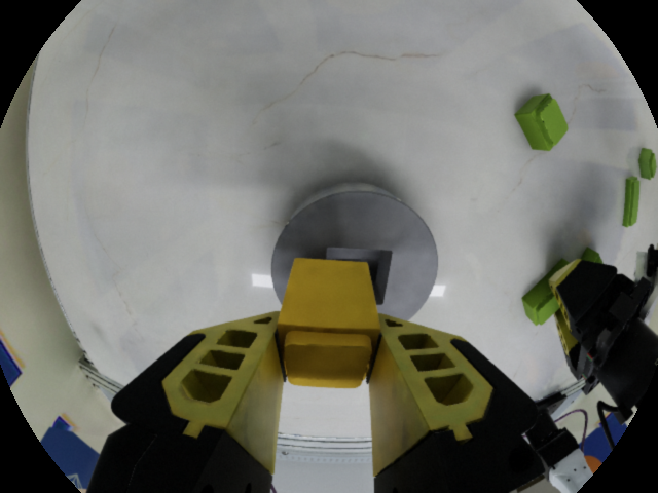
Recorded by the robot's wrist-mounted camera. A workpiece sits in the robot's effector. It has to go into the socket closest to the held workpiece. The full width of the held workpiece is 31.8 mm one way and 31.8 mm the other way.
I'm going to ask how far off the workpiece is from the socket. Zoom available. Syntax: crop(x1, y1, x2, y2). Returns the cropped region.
crop(240, 230, 440, 430)
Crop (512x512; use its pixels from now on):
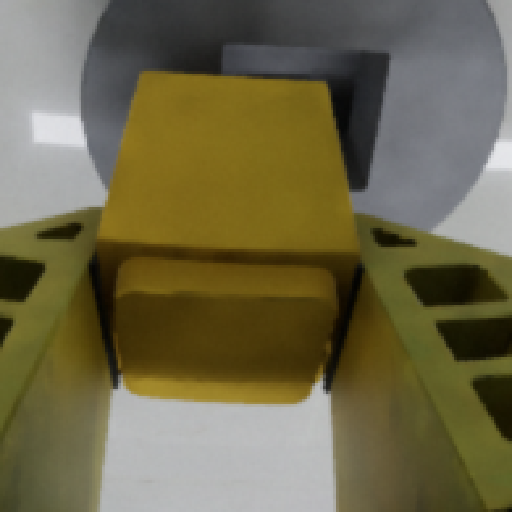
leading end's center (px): [228, 150]
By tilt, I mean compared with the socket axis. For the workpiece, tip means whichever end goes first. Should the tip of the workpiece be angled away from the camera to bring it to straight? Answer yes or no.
yes
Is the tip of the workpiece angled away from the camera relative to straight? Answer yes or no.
no
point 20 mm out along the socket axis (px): [310, 177]
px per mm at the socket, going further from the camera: 4.2
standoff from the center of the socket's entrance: 15.3 mm
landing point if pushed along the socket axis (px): [229, 110]
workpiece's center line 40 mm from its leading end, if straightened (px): [224, 313]
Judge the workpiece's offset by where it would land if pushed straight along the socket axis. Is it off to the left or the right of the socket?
left
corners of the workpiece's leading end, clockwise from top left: [139, 69], [328, 81], [303, 216], [142, 206]
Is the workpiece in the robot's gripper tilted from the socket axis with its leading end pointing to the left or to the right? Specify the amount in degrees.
right, 1 degree
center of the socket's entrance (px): [299, 123]
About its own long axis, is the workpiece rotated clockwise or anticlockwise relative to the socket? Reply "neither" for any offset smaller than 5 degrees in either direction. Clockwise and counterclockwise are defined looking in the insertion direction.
neither
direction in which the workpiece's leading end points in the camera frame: [0.02, -0.48, 0.88]
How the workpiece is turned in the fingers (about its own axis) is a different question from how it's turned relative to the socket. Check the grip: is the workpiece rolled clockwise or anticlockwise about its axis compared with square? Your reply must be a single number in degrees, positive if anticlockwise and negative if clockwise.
-1
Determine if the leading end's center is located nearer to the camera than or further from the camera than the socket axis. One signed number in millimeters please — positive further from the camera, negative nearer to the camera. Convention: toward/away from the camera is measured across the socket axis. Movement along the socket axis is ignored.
-4.3
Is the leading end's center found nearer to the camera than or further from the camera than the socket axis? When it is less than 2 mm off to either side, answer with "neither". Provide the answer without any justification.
nearer
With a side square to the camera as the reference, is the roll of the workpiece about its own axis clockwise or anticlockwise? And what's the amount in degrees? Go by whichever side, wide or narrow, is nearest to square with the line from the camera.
clockwise, 2 degrees
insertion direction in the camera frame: [0.01, -0.37, 0.93]
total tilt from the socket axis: 7 degrees
